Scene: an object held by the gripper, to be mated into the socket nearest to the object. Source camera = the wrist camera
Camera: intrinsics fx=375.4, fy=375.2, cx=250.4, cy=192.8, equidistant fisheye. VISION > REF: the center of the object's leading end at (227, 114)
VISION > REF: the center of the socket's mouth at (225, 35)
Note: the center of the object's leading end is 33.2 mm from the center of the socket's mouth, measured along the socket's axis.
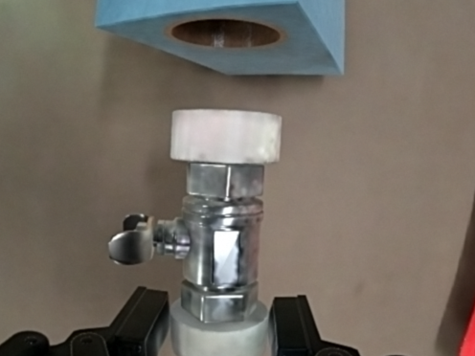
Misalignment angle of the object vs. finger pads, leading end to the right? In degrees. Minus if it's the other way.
0.5

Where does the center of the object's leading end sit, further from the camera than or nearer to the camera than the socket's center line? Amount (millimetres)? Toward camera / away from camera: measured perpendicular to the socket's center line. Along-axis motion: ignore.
2.0 mm nearer

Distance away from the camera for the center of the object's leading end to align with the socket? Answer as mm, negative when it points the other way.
2.0

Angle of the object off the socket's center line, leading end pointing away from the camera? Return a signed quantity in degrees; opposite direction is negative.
1.1

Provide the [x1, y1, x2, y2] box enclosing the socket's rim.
[170, 18, 280, 47]

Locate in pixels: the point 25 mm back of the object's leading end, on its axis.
(224, 176)

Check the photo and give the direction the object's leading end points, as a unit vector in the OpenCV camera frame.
[0.05, -0.99, -0.14]

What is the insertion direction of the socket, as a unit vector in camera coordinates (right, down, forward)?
[0.04, -0.99, -0.16]

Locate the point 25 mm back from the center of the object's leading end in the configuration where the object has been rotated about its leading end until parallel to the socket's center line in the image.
(224, 175)

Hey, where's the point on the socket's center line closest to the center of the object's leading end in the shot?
(221, 114)

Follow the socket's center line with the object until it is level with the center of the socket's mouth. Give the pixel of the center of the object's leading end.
(230, 34)
